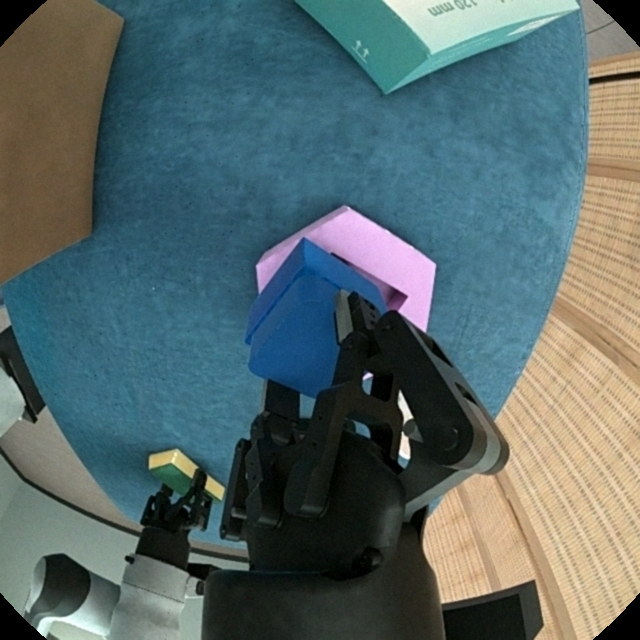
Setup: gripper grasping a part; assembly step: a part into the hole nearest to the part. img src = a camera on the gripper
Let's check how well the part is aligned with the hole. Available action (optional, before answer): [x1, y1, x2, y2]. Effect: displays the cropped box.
[120, 90, 490, 460]
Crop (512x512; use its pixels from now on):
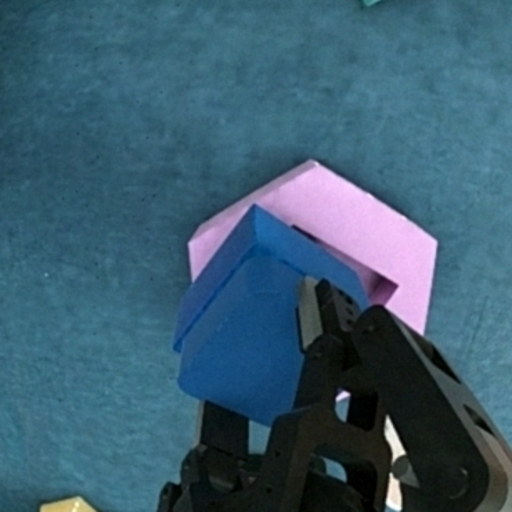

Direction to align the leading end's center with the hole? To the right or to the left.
right

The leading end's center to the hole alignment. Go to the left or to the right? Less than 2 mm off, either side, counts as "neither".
right

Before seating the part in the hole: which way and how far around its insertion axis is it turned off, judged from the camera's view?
clockwise 8°

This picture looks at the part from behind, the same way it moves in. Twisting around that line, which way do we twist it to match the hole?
Counterclockwise.

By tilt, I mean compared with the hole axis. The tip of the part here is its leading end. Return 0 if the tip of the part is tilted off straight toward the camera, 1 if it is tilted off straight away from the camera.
0

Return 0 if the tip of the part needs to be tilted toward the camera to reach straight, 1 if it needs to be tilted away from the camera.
1

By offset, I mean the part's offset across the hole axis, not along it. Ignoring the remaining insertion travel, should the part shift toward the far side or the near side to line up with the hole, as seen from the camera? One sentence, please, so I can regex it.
It should shift toward the far side.

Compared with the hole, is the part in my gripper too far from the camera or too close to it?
It's too close to the camera.

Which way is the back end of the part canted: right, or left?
It's canted right.
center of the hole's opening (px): (315, 307)
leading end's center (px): (268, 285)
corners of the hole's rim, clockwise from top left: (292, 223), (399, 285), (333, 376), (231, 329)
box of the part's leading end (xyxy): [180, 202, 358, 350]
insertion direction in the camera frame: [-0.01, -0.46, 0.89]
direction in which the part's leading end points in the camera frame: [-0.07, -0.63, 0.77]
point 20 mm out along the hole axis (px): (319, 323)
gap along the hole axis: 15.8 mm
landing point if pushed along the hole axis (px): (268, 274)
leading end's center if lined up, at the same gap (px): (318, 320)
